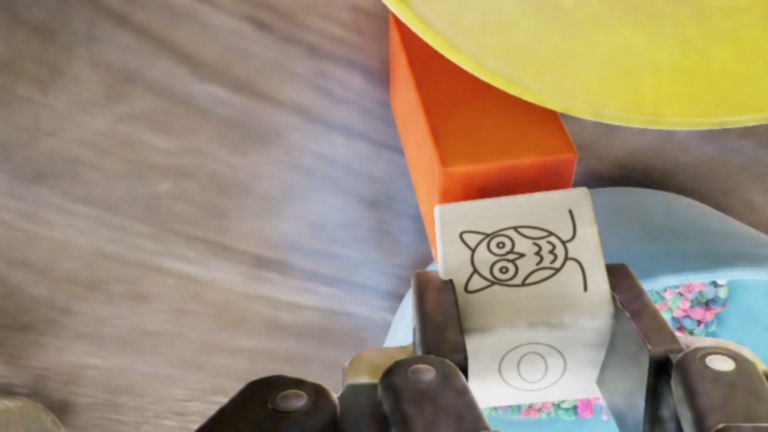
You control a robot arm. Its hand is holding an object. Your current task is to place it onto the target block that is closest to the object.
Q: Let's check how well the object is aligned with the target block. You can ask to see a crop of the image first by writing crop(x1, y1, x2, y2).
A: crop(310, 32, 710, 432)
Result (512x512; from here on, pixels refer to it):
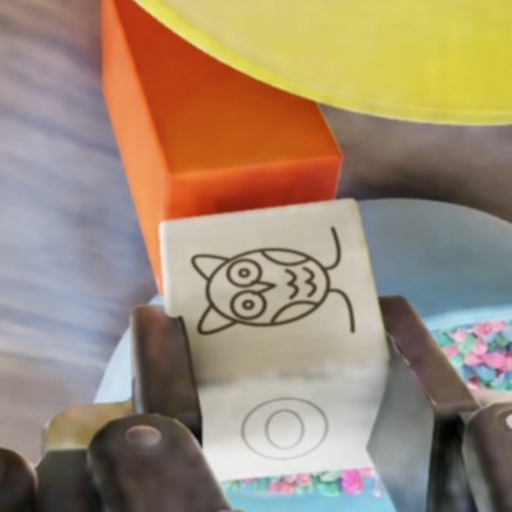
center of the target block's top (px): [248, 231]
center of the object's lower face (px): [261, 265]
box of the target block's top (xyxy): [159, 154, 346, 302]
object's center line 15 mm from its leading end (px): [272, 344]
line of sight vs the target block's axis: 47.4°
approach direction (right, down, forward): [-0.16, -0.69, 0.70]
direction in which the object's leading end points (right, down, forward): [-0.02, -0.78, 0.63]
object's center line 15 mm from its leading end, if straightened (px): [288, 336]
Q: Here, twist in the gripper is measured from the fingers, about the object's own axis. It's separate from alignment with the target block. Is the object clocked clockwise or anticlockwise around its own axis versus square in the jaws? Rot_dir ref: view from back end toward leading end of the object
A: anticlockwise
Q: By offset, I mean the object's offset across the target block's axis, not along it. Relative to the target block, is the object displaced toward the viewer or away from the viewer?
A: Away from the viewer
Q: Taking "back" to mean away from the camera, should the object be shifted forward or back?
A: forward
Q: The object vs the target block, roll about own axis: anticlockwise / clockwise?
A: anticlockwise
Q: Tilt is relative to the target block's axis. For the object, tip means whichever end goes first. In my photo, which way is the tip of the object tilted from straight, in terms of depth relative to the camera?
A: Toward the camera
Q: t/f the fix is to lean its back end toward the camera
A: true
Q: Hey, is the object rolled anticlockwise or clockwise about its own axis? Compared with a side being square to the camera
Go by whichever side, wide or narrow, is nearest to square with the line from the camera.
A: clockwise
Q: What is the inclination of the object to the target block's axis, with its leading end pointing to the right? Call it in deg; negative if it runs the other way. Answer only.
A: 10.1
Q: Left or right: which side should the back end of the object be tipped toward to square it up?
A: Right
